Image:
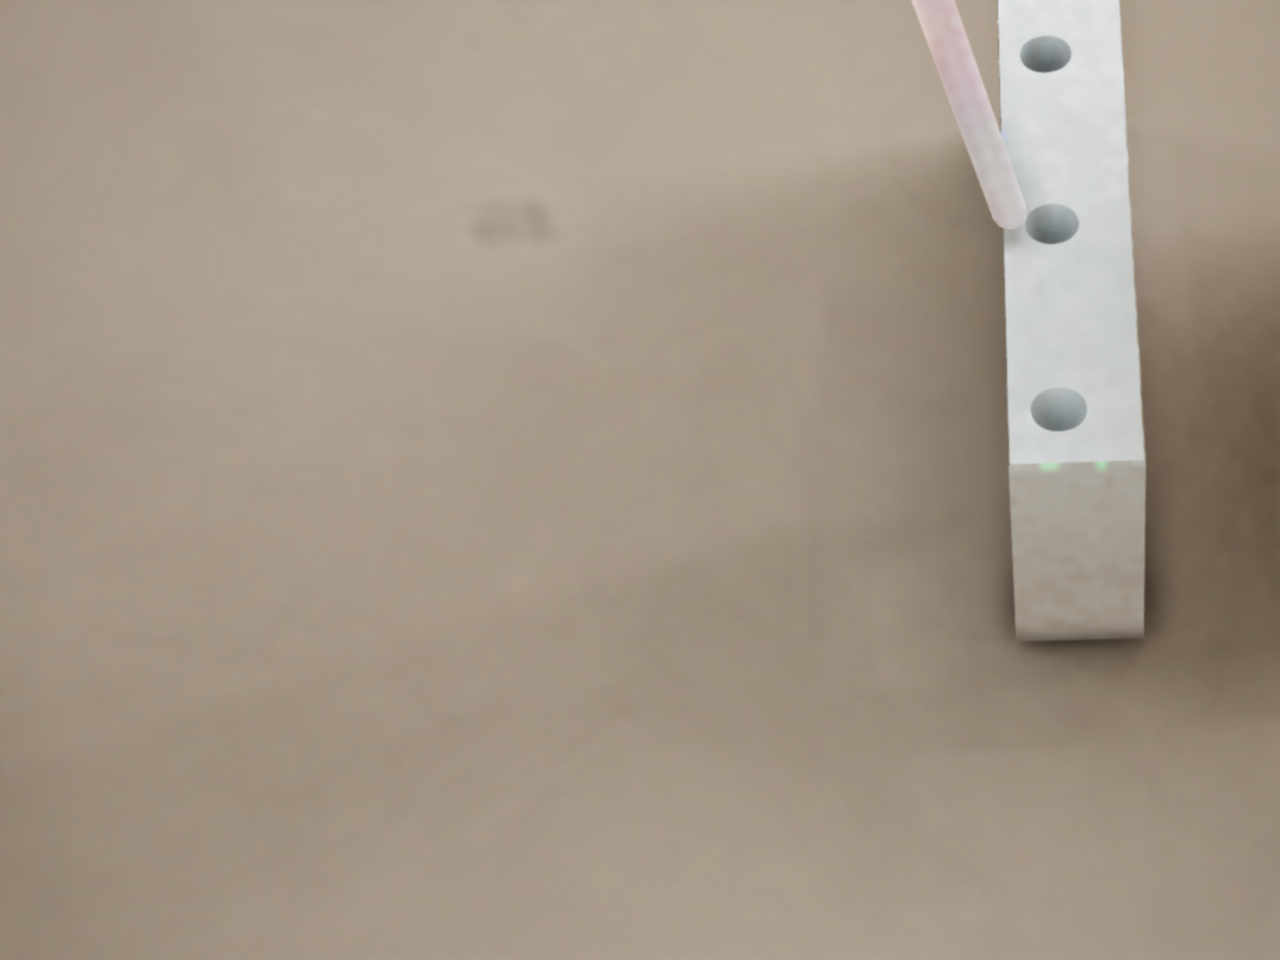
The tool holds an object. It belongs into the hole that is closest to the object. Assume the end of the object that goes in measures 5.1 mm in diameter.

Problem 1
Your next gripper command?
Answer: Swing the object's tail end 13° right and 6° closer to the camera, pivoting on its bottom. Move the object 5.4 mm right and 1.0 mm farther from the camera. Then slide it straight in.
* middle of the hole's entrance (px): [1051, 223]
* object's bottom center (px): [1012, 222]
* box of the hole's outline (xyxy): [1025, 203, 1079, 244]
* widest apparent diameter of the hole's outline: 54 px
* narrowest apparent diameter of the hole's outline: 40 px
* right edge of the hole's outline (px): [1079, 222]
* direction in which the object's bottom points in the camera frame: [0.33, 0.66, 0.68]
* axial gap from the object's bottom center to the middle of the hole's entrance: 1.8 mm
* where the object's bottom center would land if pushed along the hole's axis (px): [1013, 230]
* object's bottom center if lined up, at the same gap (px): [1051, 215]
